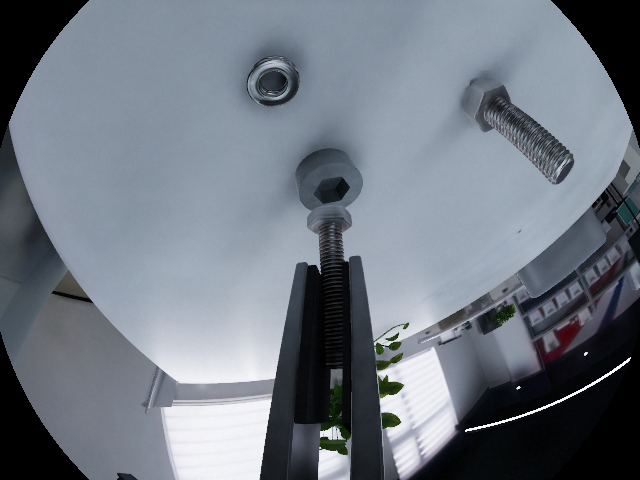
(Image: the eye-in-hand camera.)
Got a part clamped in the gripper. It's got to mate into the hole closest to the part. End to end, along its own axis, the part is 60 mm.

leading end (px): [329, 215]
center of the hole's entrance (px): [332, 190]
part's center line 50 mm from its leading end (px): [337, 340]
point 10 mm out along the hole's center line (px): [337, 204]
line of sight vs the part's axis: 61 degrees
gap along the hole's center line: 22 mm
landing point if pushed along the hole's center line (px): [317, 181]
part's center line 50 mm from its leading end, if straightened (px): [368, 332]
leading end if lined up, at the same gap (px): [345, 223]
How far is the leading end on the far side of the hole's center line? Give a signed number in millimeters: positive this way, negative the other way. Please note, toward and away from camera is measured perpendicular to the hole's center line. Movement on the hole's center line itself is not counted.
-10
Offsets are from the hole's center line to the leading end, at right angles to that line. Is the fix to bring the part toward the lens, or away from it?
Away from the lens, 10 mm.
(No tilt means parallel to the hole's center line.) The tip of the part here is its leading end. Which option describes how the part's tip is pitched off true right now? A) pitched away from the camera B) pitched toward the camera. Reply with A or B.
B
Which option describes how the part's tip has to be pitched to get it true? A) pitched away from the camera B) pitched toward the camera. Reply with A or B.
A
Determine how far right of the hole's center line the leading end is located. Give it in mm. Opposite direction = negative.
-5
